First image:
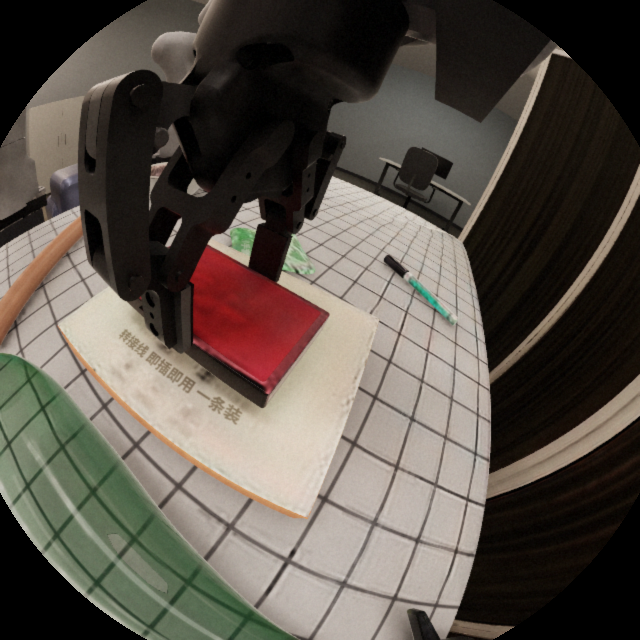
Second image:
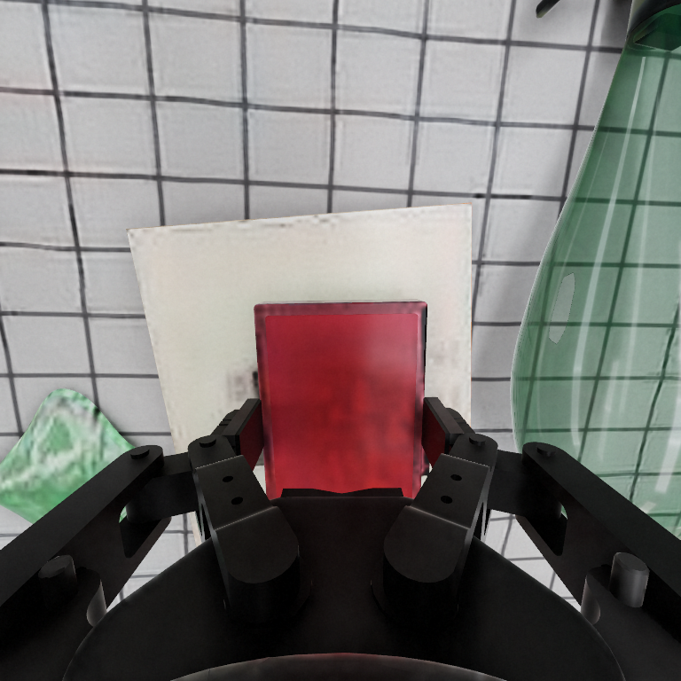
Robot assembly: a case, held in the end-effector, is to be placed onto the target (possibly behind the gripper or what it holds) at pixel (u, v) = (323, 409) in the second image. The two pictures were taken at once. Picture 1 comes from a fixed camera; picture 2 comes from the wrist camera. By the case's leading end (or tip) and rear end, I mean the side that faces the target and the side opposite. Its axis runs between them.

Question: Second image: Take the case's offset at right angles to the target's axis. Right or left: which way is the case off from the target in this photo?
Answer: It's off to the right.
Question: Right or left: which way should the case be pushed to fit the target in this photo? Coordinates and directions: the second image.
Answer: It should be pushed to the left.
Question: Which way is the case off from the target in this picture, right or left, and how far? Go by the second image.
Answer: Right, 9 mm
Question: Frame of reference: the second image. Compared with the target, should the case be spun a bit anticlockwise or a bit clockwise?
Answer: anticlockwise
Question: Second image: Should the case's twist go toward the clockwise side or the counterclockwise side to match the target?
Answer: counterclockwise
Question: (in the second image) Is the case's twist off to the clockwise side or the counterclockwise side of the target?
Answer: clockwise
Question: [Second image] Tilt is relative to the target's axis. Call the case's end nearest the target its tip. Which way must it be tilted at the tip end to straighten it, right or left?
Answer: left
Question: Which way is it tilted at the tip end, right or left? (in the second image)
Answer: right
